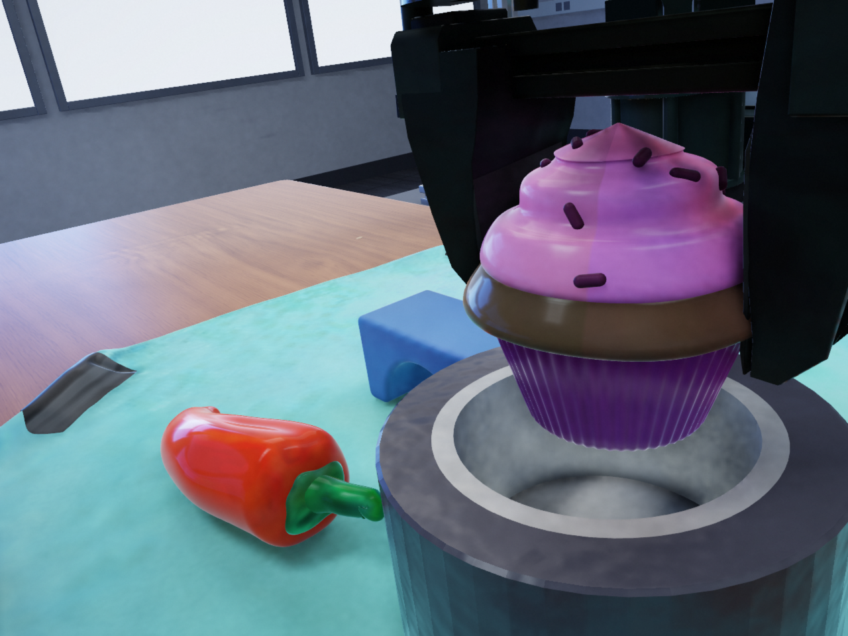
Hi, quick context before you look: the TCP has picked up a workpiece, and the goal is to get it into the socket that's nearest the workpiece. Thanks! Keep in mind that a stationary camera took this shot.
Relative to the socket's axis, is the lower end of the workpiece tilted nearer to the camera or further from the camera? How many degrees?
1° nearer
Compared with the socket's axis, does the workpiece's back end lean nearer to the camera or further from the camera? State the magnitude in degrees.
1° further
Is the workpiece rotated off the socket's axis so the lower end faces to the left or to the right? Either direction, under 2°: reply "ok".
ok
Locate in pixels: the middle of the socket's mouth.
[599, 424]
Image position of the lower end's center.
[614, 409]
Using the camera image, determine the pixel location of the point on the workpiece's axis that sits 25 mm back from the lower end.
[615, 279]
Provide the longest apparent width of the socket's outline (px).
308
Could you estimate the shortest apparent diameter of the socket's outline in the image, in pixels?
159
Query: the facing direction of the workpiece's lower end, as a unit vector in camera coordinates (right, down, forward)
[0.09, 0.93, 0.36]
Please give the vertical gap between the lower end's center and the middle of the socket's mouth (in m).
0.003
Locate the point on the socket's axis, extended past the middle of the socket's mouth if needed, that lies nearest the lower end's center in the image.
[599, 410]
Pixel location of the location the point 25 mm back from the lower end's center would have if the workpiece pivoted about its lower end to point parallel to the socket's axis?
[612, 280]
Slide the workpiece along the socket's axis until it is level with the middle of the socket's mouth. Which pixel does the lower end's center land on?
[614, 423]
